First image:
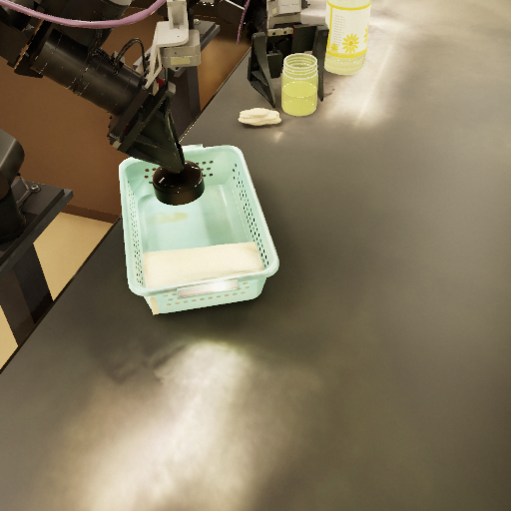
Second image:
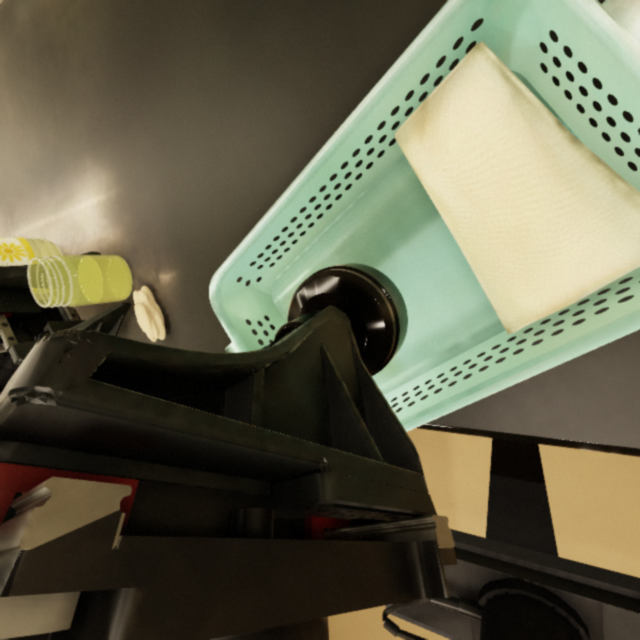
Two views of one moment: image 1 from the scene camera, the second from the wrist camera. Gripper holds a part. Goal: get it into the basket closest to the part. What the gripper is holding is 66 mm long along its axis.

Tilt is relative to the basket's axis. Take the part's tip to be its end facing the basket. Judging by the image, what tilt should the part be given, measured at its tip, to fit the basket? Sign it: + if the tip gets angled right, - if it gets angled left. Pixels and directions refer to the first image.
-4°
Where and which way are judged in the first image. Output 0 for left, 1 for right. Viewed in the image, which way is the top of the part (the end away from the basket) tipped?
0
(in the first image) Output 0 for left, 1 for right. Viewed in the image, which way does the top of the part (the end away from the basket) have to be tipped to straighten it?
1
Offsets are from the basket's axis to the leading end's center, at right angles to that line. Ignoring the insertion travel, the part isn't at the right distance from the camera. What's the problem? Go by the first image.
It's too far from the camera.
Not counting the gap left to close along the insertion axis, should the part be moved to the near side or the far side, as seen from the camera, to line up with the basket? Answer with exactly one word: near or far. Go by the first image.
near
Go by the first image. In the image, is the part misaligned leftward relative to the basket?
Yes
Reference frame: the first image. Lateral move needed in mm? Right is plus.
12.4 mm
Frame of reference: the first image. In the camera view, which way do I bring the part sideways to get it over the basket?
To the right
